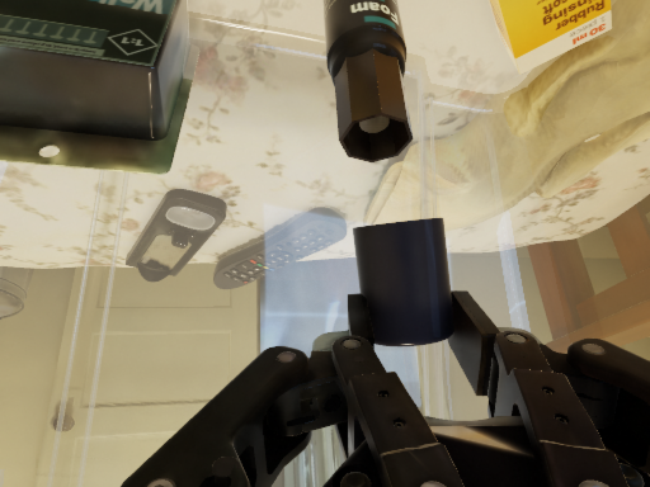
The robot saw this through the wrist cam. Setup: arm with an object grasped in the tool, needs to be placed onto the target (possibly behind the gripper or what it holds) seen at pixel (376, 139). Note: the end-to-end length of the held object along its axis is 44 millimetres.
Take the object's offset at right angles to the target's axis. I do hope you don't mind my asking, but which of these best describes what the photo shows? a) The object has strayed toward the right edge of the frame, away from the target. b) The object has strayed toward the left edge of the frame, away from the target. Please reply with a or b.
a

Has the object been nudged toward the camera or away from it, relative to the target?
Away from it

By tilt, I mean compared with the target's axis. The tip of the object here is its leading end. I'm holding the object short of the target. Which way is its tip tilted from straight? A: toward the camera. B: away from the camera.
A
